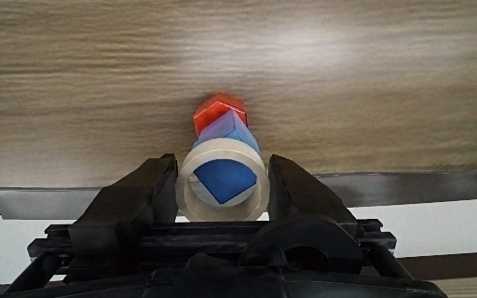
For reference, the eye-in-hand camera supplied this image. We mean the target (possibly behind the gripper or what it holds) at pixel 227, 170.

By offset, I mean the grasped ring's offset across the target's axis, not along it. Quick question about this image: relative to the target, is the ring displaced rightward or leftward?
It's displaced leftward.
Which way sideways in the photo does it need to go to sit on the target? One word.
right
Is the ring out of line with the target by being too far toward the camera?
No
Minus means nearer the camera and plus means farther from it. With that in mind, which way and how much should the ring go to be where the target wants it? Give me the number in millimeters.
-2.6 mm
